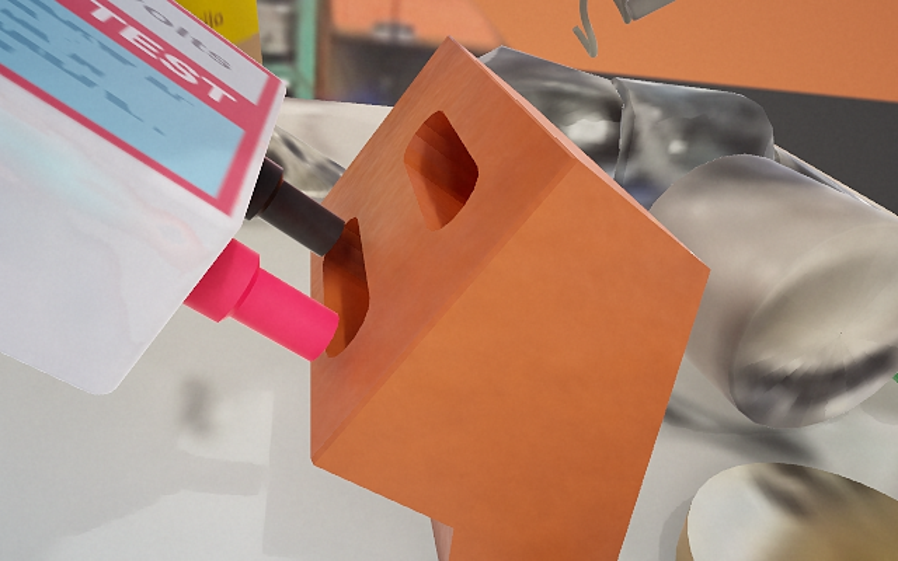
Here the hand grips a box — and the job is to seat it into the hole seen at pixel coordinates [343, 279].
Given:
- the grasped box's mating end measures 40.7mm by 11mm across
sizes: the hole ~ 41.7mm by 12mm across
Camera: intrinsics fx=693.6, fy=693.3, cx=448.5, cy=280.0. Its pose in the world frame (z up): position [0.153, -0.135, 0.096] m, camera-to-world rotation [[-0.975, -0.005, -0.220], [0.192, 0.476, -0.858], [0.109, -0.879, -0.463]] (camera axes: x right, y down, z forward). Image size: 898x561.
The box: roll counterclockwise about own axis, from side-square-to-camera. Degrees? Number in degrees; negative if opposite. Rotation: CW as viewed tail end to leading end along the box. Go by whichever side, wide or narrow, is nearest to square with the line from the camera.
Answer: -28
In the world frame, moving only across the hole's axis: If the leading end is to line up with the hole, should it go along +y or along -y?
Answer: -y
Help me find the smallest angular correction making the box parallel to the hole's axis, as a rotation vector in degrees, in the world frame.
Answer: [-1, 1, 1]
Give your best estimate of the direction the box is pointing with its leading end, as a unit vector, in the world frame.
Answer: [-0.83, 0.04, -0.56]
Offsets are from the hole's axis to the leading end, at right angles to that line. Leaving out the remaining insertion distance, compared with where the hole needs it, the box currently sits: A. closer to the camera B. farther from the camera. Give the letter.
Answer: A
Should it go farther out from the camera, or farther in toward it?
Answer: Farther out from the camera, 9.1 mm.
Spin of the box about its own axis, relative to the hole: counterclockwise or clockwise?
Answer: Clockwise
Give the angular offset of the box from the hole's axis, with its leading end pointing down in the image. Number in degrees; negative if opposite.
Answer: 1
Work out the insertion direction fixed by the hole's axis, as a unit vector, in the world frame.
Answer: [-0.84, 0.02, -0.55]
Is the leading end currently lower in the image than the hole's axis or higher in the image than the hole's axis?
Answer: Lower
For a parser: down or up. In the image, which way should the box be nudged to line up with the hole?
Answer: up
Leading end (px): (327, 282)
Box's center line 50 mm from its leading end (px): (17, 89)
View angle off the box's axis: 74 degrees
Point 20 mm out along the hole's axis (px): (243, 219)
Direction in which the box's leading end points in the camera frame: [0.76, 0.51, 0.41]
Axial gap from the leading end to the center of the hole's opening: 4.9 mm
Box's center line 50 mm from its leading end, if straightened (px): (11, 96)
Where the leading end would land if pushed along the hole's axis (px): (352, 296)
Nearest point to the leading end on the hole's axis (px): (320, 265)
